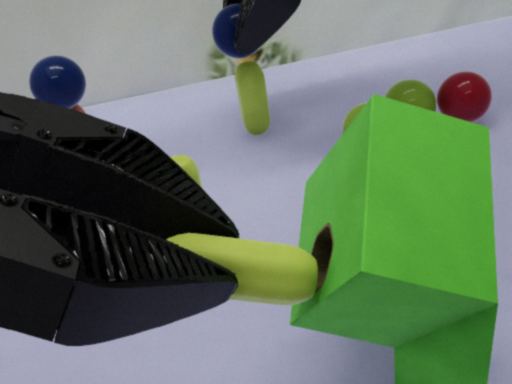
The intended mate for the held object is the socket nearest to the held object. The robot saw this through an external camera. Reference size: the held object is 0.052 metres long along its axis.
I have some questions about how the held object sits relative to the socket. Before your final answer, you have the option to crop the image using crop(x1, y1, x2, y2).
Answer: crop(170, 190, 340, 360)
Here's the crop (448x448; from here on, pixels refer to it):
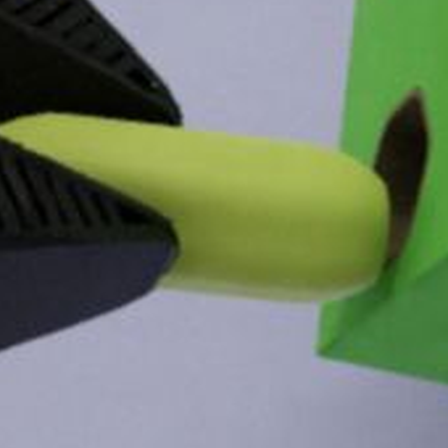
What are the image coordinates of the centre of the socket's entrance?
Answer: (394, 181)
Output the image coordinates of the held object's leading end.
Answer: (379, 232)
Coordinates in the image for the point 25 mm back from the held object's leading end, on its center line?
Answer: (189, 210)
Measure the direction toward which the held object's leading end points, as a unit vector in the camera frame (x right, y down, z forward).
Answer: [0.99, 0.13, 0.10]
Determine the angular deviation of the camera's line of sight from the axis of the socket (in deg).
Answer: 73°
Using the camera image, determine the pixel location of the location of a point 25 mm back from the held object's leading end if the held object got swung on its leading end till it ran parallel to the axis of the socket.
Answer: (194, 190)
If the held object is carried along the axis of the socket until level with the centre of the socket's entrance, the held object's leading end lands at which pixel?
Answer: (391, 235)
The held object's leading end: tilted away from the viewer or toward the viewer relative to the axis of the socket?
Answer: toward
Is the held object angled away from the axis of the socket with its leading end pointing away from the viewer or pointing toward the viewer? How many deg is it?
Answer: toward, 5°
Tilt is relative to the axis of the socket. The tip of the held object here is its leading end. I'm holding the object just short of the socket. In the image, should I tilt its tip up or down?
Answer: Down
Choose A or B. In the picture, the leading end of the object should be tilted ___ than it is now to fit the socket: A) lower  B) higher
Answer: A
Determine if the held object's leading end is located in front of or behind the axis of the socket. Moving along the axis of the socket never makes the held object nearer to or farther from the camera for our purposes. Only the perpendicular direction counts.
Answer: in front
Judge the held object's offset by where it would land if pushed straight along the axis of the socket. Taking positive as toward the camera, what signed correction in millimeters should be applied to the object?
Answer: -3.6 mm
